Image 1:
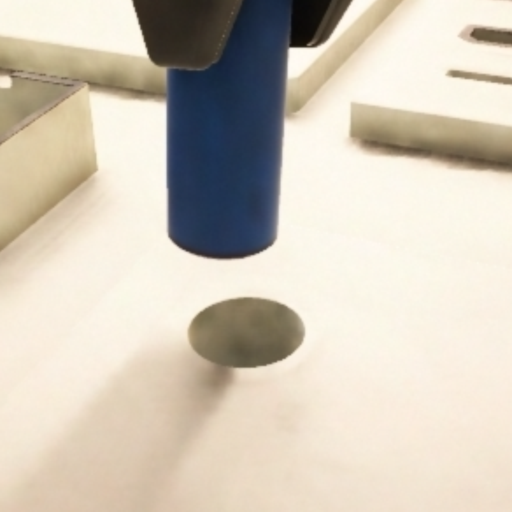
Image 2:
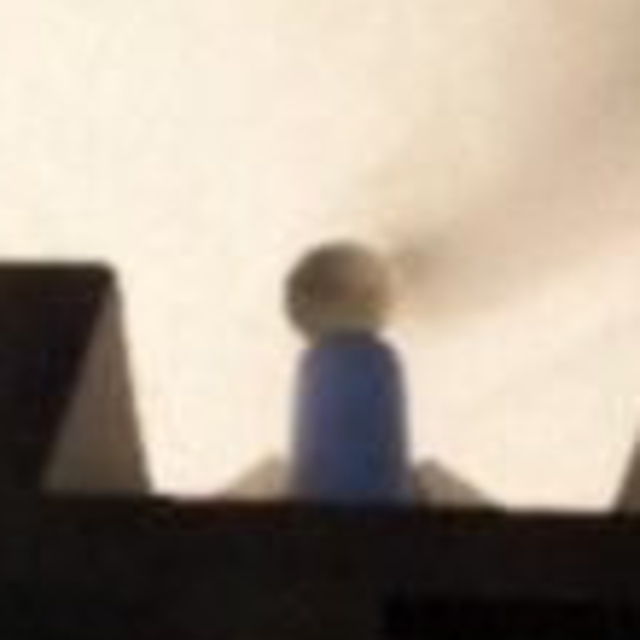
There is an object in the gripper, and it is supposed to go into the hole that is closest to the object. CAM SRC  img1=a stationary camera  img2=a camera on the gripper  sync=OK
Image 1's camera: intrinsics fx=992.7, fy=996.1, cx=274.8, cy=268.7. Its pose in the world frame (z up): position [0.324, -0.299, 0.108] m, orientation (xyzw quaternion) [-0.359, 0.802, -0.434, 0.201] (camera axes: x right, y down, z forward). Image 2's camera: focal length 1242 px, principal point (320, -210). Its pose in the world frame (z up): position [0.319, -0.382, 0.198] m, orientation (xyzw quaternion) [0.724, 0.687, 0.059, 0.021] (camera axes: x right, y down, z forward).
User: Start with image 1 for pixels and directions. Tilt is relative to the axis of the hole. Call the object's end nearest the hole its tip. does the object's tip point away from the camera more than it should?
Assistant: no
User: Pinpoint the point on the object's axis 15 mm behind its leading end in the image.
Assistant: (225, 136)
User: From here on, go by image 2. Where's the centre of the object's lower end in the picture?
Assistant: (349, 380)
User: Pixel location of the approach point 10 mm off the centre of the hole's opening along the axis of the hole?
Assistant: (346, 331)
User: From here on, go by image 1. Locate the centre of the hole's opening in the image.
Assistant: (246, 330)
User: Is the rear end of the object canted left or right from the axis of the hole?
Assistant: Right
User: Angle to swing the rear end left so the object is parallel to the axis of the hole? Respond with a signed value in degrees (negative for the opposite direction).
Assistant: 4
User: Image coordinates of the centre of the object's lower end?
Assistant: (222, 234)
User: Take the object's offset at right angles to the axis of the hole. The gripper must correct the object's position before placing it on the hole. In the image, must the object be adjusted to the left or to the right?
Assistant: To the right
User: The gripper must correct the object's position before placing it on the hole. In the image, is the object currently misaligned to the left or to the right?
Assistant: To the left
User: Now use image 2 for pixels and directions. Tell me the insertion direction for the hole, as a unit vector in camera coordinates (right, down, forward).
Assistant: [-0.06, -0.11, 0.99]
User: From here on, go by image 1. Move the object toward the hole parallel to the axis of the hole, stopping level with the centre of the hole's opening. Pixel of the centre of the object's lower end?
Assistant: (226, 315)
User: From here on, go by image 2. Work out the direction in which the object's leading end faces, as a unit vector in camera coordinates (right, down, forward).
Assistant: [0.02, -0.11, 0.99]
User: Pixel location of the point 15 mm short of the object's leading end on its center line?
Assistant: (349, 448)
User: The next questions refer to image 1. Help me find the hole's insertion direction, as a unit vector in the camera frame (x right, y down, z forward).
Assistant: [0.01, 0.84, 0.54]
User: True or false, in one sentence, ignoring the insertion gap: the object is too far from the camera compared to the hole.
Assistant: True, it is too far from the camera.
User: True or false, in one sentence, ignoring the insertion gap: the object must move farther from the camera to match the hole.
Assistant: False, it must not move farther from the camera.
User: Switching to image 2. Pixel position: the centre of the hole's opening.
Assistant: (341, 295)
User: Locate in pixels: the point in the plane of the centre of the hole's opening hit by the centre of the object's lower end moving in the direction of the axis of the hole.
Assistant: (341, 325)
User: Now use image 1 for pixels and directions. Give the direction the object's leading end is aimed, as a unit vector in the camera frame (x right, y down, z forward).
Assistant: [-0.05, 0.86, 0.50]
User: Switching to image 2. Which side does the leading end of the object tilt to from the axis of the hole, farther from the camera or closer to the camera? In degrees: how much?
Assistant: 1° farther
